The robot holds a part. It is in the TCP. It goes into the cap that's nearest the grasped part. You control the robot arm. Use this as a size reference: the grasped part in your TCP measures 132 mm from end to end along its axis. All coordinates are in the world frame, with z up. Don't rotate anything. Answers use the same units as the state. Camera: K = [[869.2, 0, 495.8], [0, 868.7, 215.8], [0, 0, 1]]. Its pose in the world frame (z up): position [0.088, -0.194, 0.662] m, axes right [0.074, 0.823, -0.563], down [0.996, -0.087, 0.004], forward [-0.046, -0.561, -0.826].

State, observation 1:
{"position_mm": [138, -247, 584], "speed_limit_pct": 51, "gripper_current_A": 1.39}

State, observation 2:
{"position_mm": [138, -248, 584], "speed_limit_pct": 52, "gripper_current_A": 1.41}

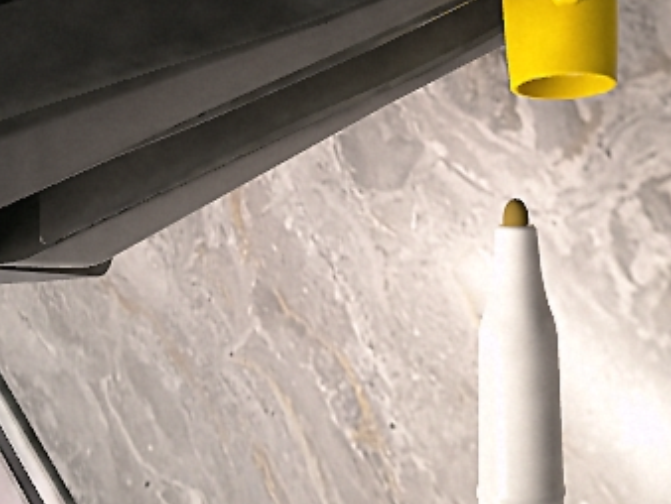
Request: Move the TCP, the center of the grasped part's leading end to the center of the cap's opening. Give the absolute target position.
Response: [127, -245, 578]
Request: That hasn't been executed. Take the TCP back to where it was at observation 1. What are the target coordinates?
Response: [138, -247, 584]
